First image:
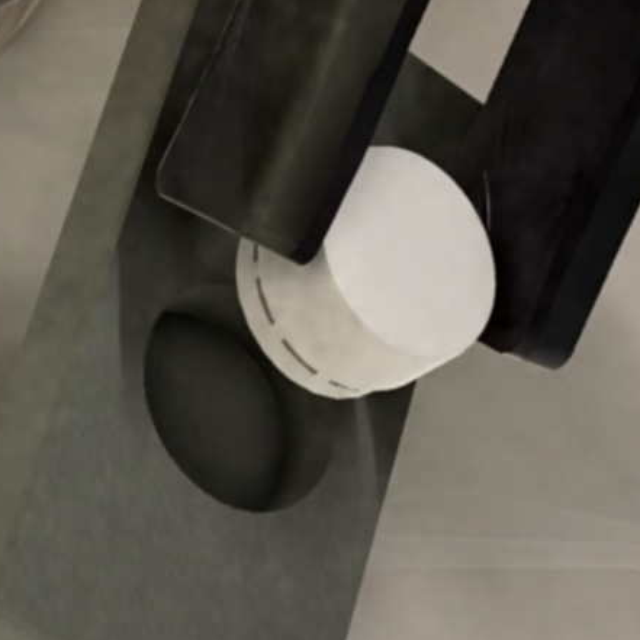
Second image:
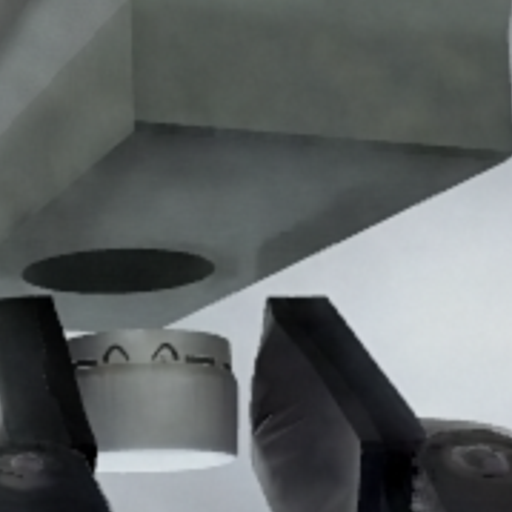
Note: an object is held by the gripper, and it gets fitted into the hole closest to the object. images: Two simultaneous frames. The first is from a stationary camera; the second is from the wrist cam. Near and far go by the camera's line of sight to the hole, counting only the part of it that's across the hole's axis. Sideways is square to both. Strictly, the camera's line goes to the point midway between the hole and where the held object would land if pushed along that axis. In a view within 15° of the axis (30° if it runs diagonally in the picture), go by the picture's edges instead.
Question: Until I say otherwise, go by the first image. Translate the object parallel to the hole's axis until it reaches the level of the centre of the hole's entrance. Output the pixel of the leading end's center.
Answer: (254, 331)
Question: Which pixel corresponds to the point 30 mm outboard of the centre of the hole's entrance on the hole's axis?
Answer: (439, 298)
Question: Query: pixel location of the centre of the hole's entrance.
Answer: (240, 397)
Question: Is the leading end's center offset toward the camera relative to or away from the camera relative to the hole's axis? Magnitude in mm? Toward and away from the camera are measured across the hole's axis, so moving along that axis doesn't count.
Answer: Away, 5.6 mm
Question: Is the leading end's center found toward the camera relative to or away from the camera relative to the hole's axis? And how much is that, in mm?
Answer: Away, 5.6 mm
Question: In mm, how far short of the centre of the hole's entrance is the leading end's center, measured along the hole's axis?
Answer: 10.6 mm
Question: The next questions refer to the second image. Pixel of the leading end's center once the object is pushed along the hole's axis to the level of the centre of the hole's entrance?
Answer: (135, 257)
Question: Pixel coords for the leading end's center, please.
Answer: (138, 346)
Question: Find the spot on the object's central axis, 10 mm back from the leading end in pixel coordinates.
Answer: (141, 432)
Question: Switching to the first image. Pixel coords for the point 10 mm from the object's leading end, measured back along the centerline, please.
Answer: (387, 262)
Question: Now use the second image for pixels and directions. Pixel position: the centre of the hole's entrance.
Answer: (117, 272)
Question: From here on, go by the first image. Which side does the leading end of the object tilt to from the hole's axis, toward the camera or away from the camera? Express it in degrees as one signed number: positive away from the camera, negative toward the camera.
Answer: 0
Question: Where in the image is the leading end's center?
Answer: (320, 296)
